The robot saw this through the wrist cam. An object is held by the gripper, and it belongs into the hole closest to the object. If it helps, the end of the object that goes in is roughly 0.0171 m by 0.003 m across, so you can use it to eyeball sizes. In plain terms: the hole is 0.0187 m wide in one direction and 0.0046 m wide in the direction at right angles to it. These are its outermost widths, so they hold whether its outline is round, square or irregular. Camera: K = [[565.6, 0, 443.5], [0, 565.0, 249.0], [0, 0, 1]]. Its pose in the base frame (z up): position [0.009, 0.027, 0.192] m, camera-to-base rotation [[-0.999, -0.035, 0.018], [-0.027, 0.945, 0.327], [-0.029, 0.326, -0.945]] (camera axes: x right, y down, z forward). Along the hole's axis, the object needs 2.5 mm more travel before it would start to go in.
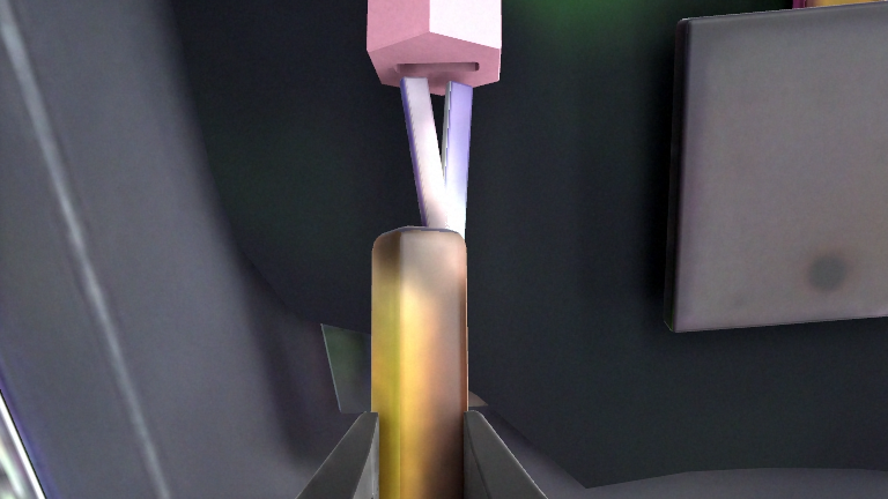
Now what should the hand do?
Roll the object 30° counterclockwise, as seen from its rear end. Then guide it straight in.
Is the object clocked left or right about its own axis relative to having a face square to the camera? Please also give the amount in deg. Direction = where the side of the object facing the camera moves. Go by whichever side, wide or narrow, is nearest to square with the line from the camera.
right, 26°
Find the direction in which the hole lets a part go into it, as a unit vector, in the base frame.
[0.03, -0.90, -0.44]
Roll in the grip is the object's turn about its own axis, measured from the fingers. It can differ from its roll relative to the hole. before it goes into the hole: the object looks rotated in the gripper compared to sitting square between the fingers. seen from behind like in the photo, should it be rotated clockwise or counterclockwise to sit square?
counterclockwise
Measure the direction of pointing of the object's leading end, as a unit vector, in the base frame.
[0.04, -0.90, -0.43]
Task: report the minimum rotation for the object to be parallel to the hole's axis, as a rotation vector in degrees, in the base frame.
[1, 0, 0]
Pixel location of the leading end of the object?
(437, 79)
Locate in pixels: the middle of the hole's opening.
(436, 67)
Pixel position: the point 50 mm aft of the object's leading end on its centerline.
(436, 307)
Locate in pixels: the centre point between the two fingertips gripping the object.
(421, 437)
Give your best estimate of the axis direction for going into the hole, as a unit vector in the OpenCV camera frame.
[0.01, -0.99, 0.12]
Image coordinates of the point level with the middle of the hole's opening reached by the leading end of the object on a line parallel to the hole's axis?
(437, 68)
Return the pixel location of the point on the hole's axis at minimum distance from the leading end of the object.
(436, 78)
